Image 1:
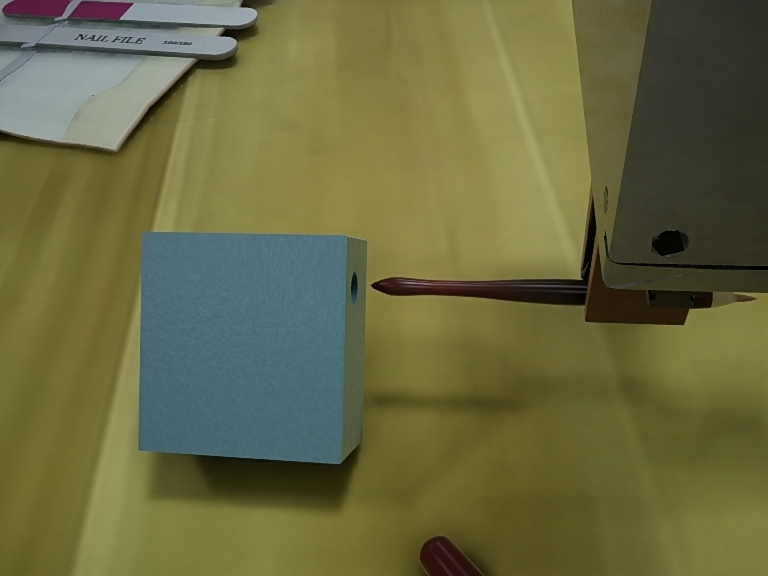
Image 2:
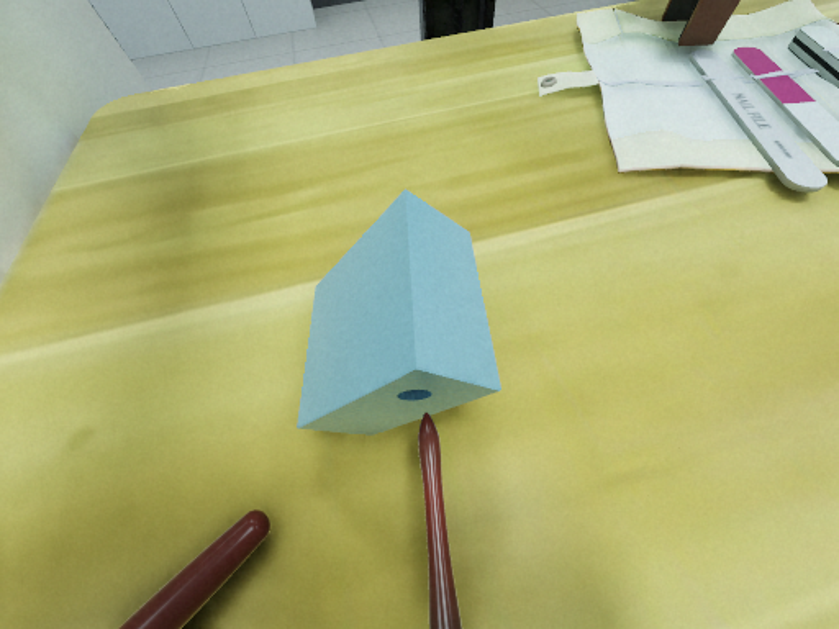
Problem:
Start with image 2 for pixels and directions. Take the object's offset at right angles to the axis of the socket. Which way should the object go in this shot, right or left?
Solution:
It should go left.

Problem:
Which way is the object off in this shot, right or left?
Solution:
It's off to the right.

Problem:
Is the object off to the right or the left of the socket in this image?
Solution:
The right

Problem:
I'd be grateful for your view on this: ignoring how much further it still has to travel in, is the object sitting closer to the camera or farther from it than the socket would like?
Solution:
farther
